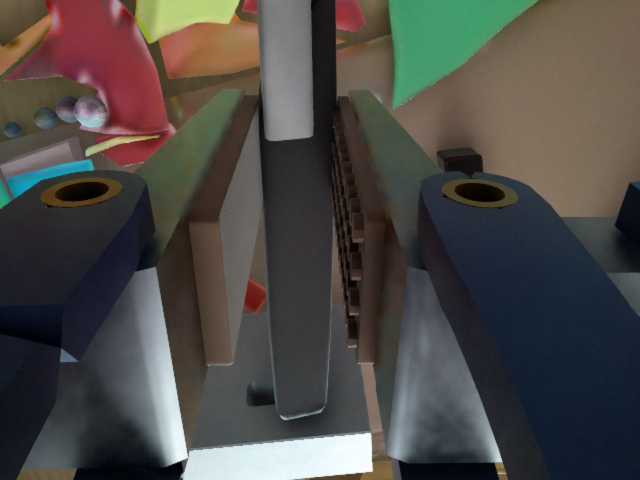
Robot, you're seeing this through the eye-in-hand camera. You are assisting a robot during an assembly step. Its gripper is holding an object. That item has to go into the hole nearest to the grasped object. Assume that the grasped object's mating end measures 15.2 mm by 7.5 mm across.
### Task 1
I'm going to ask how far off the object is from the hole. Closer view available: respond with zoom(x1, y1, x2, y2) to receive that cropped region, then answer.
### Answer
zoom(170, 250, 380, 460)
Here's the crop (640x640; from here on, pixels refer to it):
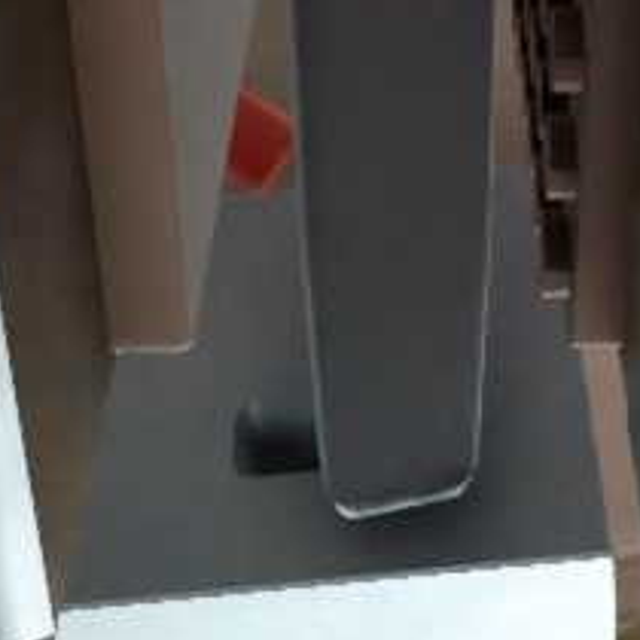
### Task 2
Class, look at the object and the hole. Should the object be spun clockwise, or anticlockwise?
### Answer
clockwise
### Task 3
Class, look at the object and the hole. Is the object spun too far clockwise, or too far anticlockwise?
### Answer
anticlockwise
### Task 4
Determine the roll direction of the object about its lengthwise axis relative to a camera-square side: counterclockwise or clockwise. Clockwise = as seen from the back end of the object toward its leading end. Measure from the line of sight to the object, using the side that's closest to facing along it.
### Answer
Counterclockwise
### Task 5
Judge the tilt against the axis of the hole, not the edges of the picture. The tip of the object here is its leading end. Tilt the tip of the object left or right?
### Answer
Right
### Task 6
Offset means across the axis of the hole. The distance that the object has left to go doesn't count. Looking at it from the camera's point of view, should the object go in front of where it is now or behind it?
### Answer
behind
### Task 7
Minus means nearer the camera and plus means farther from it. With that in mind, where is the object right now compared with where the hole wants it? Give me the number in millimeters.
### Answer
-10 mm
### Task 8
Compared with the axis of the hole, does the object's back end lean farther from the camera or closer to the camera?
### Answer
Closer
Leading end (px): (398, 481)
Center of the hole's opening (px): (314, 432)
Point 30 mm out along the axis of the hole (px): (269, 236)
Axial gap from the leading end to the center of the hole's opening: 3 mm
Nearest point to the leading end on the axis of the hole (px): (310, 416)
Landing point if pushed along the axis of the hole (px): (401, 497)
